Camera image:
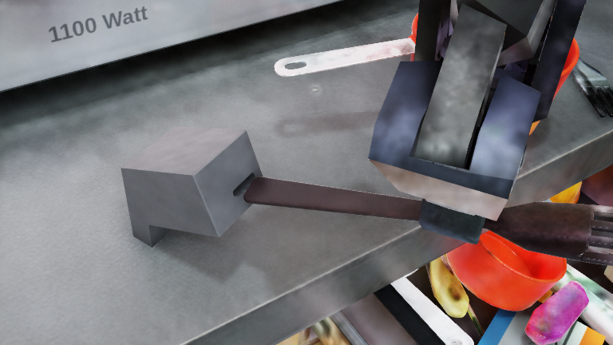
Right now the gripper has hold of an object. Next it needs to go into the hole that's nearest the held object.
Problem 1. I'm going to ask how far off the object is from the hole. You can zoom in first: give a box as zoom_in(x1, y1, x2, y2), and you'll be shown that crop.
zoom_in(210, 90, 370, 250)
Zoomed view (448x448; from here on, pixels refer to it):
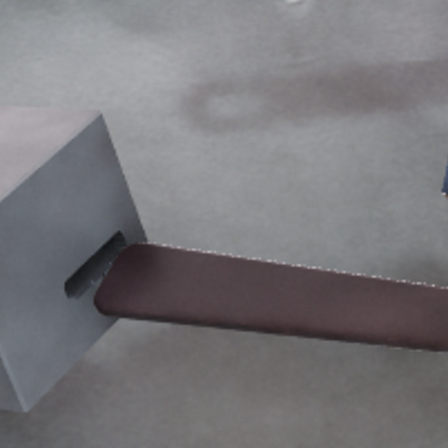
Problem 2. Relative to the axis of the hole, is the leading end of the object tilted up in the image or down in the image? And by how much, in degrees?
Up, 1 degree
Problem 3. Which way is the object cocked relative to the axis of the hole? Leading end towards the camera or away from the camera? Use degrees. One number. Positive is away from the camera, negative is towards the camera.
-7
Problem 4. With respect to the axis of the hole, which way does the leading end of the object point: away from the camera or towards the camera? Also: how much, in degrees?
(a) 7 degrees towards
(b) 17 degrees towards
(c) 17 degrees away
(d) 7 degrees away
a
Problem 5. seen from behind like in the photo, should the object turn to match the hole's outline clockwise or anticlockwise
clockwise
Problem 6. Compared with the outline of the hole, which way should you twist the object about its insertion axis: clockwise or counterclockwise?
Twist it clockwise.
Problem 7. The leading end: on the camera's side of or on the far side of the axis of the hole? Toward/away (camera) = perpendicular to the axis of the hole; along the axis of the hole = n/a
Camera's side
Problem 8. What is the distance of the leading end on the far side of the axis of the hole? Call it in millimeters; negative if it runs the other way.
-1
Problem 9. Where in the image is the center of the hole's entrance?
(96, 266)
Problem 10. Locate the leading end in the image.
(108, 276)
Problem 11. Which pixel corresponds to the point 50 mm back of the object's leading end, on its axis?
(417, 316)
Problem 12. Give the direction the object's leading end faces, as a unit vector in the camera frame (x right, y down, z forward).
[-0.88, -0.09, 0.47]
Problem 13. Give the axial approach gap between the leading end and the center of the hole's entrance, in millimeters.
4 mm
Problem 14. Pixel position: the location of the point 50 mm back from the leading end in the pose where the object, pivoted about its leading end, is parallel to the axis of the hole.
(396, 309)
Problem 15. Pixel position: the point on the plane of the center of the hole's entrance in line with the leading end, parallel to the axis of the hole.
(89, 274)
